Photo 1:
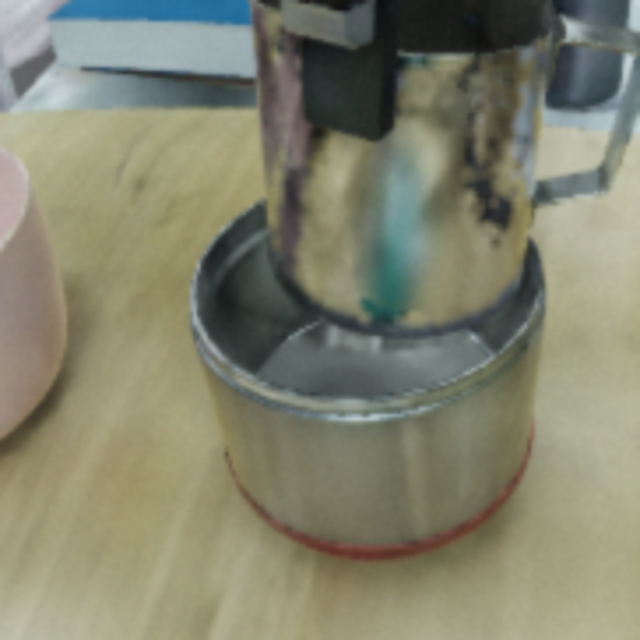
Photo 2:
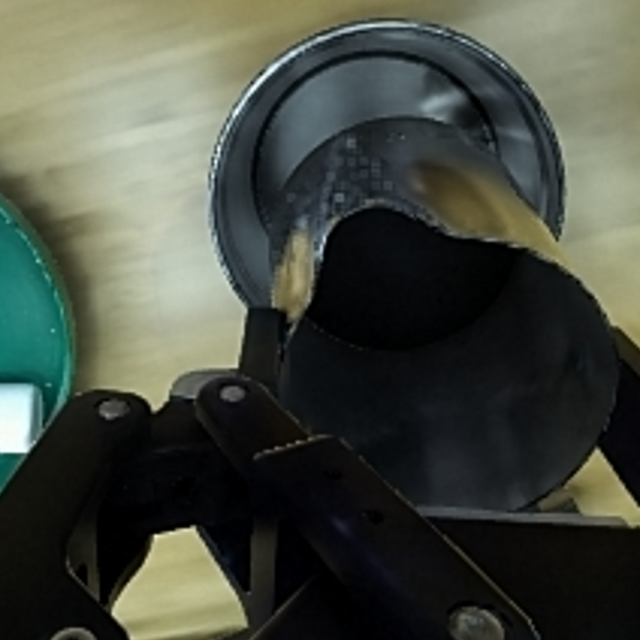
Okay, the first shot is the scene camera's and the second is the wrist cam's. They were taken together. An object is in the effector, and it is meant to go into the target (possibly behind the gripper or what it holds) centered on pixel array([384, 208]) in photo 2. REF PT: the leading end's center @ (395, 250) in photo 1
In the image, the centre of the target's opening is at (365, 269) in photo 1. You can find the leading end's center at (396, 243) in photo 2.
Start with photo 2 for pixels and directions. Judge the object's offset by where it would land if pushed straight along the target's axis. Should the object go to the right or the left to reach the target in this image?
The left

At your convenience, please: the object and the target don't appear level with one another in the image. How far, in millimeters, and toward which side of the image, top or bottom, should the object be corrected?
Toward the top, 9 mm

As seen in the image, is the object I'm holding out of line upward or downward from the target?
downward

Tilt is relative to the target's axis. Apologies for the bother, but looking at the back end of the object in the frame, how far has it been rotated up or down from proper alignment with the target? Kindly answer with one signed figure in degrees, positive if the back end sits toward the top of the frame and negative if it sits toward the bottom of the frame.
-6°

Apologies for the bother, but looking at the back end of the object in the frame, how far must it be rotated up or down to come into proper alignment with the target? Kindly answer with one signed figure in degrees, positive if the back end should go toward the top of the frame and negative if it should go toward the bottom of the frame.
+6°
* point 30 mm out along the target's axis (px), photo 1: (358, 192)
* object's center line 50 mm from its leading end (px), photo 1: (409, 112)
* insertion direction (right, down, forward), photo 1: [0.03, 0.60, 0.80]
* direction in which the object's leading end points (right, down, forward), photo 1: [-0.09, 0.59, 0.80]
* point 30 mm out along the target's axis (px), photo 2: (391, 231)
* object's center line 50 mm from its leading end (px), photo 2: (419, 316)
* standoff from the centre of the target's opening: 8 mm
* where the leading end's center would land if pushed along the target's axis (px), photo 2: (394, 237)
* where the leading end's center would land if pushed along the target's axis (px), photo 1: (396, 269)
